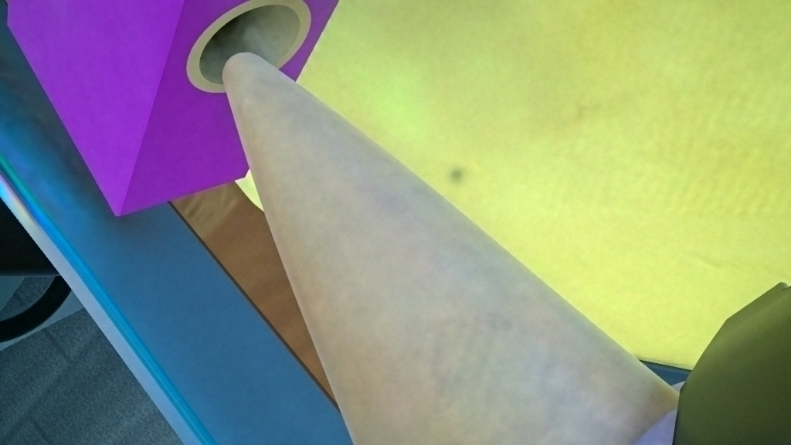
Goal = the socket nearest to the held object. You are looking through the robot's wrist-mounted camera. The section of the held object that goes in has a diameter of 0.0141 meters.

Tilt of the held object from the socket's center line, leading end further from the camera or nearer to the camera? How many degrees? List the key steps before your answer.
If it were straight, the held object would be seen about 59° from end-on
It's seen about 52° from end-on
Its rear end leans 59 - 52 = 7° nearer to the camera, so its leading end points further from the camera
=> Further, 7 degrees

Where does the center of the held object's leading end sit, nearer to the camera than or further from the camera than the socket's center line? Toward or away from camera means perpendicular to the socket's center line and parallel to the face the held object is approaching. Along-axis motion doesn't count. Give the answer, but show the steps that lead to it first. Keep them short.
Leading end at (235, 60), socket at (251, 46)
Gap along the axis ≈ 5.8 mm
Pushed straight in, it lands at (211, 23)
Its miss has a component of 41.1 px nearer to the camera
Scale that way ≈ 4.6 px/mm
Offset = 41.1 / 4.6 = 8.9 mm
=> Nearer

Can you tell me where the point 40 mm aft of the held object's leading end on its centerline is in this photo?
(432, 345)

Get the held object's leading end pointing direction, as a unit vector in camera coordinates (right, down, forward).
[-0.55, -0.76, 0.33]

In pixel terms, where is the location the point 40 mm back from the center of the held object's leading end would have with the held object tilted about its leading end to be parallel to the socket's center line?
(427, 354)

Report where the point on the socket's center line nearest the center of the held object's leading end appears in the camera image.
(273, 80)
